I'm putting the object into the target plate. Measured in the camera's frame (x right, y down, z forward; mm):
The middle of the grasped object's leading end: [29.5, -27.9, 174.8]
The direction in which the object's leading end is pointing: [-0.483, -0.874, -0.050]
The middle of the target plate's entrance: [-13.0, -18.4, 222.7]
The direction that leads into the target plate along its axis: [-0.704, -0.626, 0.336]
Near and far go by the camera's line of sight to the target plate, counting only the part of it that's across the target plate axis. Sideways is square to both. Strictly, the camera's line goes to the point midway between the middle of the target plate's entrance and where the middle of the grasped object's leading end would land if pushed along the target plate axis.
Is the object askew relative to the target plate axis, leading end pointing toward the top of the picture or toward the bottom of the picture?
up
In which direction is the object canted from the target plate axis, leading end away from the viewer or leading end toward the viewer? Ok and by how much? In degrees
toward, 20°
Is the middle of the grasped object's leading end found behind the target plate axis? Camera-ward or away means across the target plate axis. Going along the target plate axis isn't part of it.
no
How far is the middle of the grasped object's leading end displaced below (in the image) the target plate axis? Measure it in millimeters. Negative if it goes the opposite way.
-39.5
